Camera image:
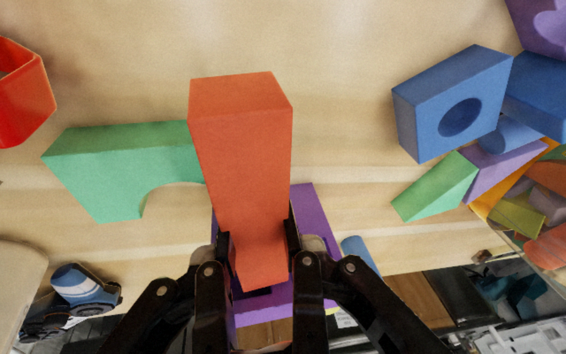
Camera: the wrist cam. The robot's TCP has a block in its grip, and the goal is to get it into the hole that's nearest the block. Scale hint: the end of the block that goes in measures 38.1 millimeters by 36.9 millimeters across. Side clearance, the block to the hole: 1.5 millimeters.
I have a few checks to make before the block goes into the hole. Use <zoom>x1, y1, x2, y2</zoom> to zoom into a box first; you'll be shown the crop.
<zoom>140, 100, 350, 310</zoom>
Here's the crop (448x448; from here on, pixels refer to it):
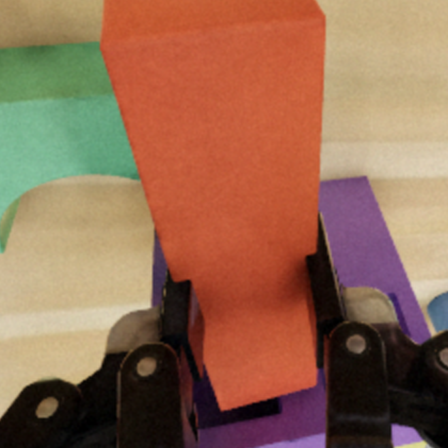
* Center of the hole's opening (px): x=224, y=368
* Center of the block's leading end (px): x=260, y=350
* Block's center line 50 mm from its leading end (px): x=250, y=281
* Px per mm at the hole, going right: 2.7
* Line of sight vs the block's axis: 25°
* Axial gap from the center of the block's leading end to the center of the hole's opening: 1.0 mm
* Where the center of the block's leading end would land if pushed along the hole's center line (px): x=260, y=352
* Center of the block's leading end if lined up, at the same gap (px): x=224, y=366

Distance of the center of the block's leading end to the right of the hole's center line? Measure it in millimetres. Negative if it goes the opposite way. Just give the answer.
14.7

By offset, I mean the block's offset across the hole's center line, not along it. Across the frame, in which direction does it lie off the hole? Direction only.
right

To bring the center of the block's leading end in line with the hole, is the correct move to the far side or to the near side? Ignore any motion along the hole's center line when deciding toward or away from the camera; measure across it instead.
Near side

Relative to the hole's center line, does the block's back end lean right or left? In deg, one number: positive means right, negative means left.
-2

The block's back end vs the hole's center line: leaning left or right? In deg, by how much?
Left, 2°

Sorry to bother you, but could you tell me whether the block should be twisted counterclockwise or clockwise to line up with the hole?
Clockwise

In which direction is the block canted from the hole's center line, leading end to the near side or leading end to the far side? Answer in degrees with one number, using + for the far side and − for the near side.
1

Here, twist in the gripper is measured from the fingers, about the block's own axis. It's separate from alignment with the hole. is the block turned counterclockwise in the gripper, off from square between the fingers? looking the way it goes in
yes

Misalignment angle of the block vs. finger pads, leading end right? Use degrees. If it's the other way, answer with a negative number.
-1
